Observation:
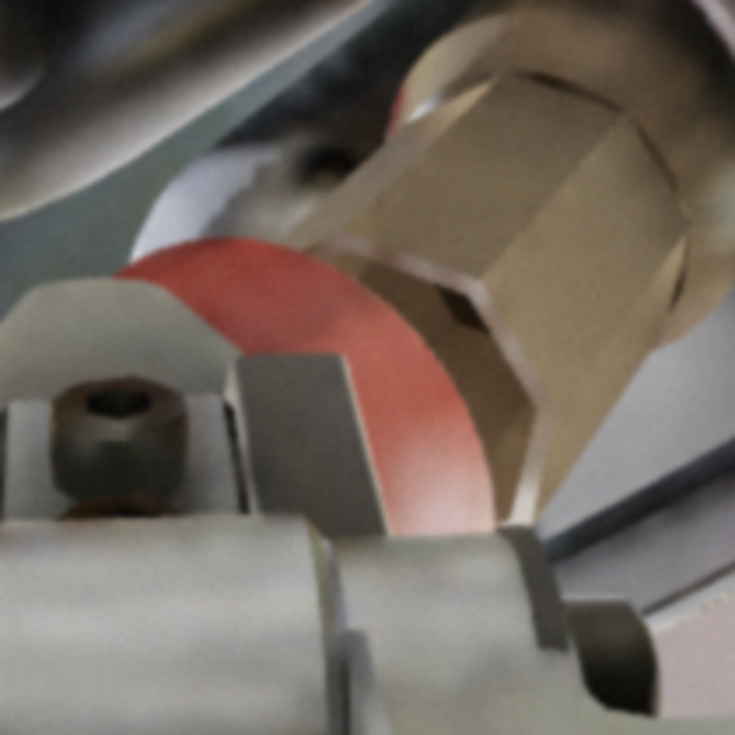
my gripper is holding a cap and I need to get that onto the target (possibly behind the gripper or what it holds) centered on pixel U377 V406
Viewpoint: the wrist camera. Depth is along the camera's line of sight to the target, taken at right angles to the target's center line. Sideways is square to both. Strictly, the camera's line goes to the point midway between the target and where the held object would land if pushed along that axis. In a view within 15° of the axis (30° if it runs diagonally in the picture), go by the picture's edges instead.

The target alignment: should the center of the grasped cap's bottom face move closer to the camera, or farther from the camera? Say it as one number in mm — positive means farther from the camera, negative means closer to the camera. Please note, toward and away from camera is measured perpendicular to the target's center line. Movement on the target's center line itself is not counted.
3
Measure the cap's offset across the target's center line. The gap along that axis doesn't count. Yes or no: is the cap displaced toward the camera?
Yes
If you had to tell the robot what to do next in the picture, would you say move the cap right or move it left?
I'd say move it right.
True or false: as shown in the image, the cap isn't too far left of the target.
False
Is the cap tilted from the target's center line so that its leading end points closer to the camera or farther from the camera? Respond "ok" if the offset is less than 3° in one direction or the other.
ok
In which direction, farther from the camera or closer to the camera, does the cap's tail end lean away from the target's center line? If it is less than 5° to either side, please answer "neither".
neither
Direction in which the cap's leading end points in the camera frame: [0.50, -0.23, 0.84]
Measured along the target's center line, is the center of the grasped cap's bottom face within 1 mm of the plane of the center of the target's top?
No
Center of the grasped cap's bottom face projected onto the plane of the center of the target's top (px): [372, 355]
